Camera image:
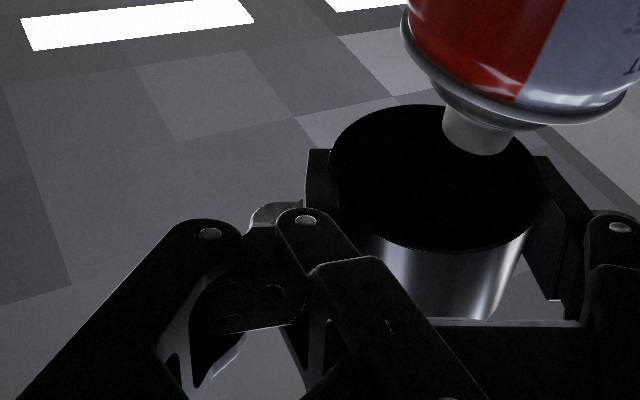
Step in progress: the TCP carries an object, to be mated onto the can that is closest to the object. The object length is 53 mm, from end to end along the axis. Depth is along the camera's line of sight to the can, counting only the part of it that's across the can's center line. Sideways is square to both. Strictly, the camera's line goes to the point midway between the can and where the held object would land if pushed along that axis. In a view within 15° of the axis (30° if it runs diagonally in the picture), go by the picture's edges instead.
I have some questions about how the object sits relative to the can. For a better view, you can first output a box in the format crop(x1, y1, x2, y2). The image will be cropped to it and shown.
crop(290, 20, 640, 370)
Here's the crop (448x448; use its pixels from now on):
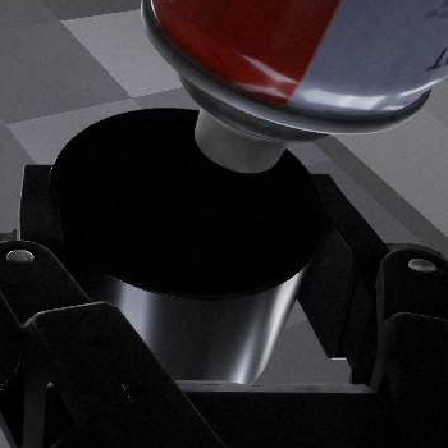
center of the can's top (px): (235, 146)
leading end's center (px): (185, 191)
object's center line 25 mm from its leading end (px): (166, 276)
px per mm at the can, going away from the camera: 3.0
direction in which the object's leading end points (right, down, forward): [0.03, -0.69, -0.72]
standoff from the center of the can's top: 7.3 mm
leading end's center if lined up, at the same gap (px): (222, 174)
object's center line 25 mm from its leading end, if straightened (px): (150, 276)

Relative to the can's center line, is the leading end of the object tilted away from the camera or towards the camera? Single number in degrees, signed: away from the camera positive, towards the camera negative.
-4

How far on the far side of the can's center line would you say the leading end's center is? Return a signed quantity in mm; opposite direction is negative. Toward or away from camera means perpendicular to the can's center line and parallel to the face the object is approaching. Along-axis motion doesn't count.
-9.3

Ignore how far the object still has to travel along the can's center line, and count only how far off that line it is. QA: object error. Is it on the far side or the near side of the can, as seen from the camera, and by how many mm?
Near side, 9.3 mm

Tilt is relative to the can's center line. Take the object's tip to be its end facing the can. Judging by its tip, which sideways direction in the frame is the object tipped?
Left
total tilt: 8°
